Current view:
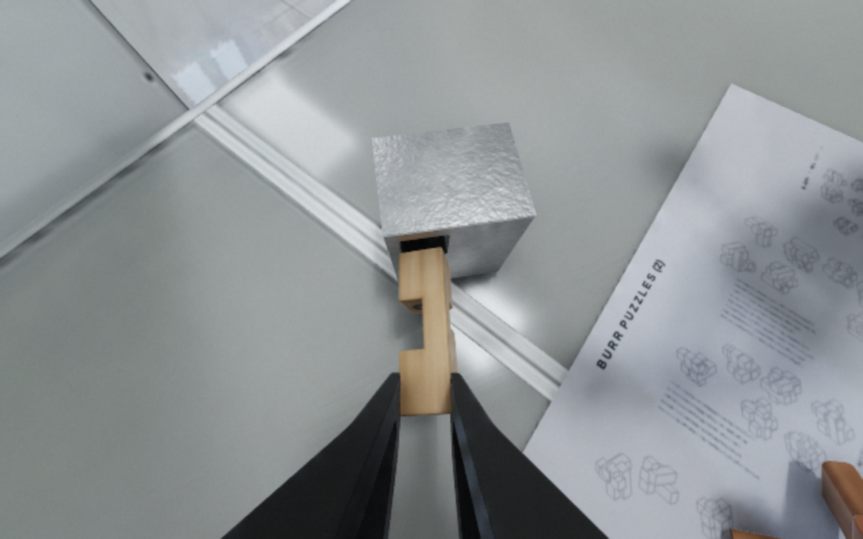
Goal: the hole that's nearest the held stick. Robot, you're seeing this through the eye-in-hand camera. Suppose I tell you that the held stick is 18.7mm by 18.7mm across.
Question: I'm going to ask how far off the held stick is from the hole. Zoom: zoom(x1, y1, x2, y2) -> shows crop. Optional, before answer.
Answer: zoom(310, 200, 530, 420)
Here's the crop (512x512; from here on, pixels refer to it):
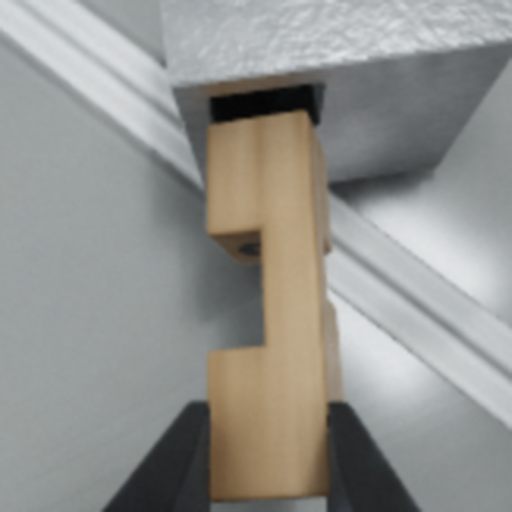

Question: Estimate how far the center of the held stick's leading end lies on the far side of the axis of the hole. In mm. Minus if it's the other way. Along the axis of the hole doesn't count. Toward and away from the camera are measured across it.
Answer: 5.2

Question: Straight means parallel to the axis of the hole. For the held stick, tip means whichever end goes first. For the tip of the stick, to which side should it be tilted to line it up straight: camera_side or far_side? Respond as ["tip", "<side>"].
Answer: ["tip", "camera_side"]

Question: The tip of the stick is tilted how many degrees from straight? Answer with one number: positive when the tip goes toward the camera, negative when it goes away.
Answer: -7°

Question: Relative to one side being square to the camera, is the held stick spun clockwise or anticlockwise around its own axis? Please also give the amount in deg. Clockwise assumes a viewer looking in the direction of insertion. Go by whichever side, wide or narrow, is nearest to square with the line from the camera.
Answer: anticlockwise, 13°

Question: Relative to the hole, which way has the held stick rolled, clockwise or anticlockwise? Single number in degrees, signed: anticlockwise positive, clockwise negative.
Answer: 13

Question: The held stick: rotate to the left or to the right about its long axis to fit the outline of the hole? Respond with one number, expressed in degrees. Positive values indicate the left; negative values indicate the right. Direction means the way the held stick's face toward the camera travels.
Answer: -13

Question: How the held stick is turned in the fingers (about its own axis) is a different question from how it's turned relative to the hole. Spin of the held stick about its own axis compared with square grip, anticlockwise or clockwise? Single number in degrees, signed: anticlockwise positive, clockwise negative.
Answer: 13

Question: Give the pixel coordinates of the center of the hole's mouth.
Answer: (266, 113)

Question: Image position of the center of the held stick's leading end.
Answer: (268, 137)

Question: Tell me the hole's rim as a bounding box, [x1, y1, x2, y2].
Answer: [204, 81, 326, 140]

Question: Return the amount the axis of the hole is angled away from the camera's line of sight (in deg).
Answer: 67°

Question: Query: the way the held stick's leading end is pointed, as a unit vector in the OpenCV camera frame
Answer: [-0.04, -0.90, 0.43]

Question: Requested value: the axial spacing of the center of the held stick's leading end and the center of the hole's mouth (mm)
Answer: 2.9 mm

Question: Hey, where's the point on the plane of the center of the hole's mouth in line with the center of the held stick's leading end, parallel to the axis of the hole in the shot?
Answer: (266, 124)

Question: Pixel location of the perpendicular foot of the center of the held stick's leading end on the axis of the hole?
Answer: (269, 127)

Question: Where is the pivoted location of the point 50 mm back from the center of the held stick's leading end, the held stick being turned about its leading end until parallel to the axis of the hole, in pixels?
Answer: (311, 414)

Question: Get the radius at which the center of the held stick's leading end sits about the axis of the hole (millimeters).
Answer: 5.3 mm
